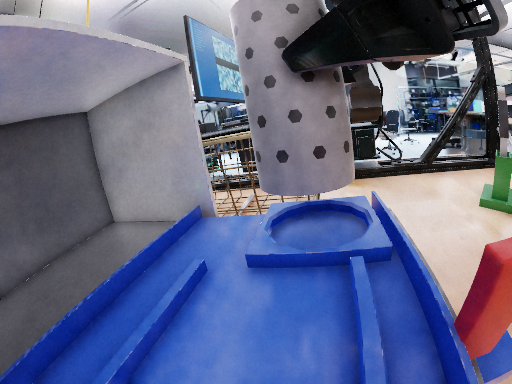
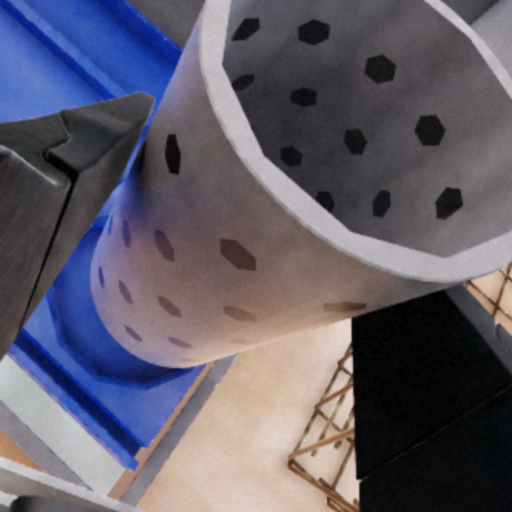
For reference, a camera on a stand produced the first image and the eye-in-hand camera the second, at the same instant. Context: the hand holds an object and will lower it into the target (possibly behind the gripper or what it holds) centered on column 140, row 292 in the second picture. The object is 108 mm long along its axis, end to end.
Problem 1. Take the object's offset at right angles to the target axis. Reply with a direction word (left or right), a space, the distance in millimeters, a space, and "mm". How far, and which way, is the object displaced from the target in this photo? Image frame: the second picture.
right 7 mm
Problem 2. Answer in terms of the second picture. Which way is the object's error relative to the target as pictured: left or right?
Right
